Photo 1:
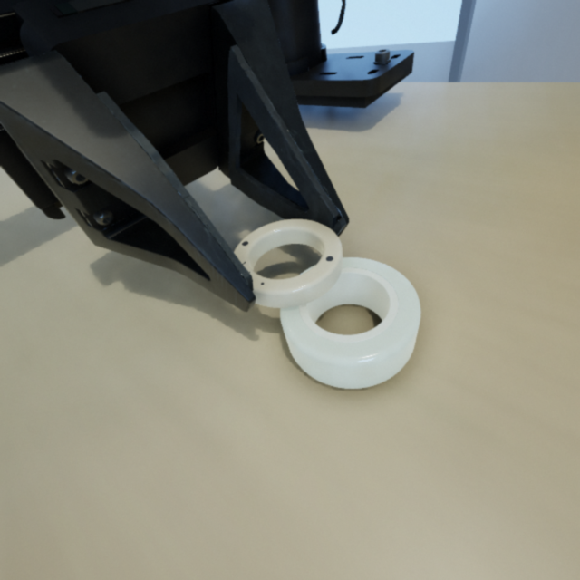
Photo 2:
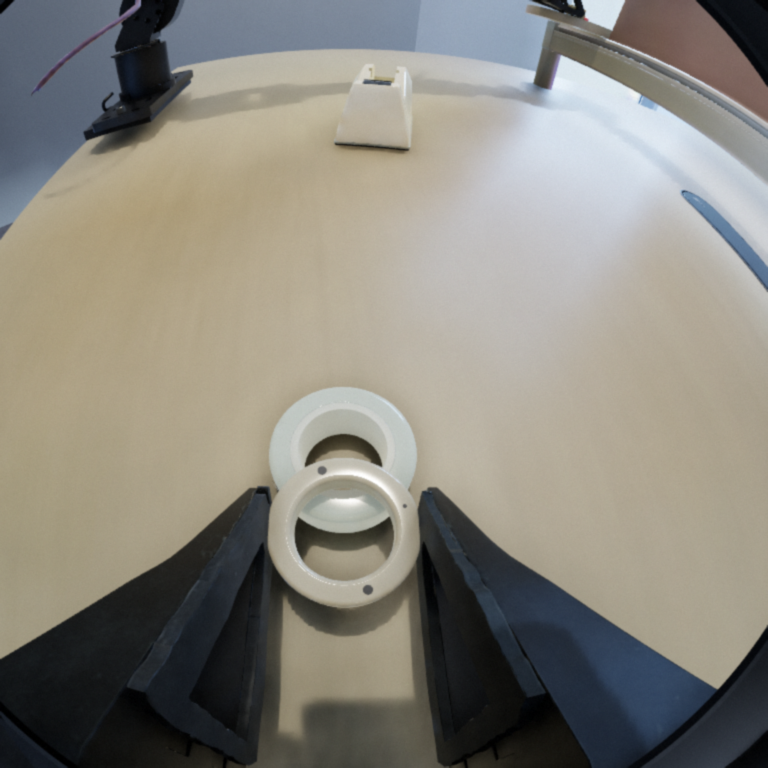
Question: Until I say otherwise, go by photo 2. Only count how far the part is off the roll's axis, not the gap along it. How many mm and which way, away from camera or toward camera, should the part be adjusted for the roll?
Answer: 26 mm away from the camera.
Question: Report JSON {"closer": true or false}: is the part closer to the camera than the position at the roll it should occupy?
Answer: {"closer": true}
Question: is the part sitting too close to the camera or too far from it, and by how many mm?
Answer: too close to the camera, 26 mm
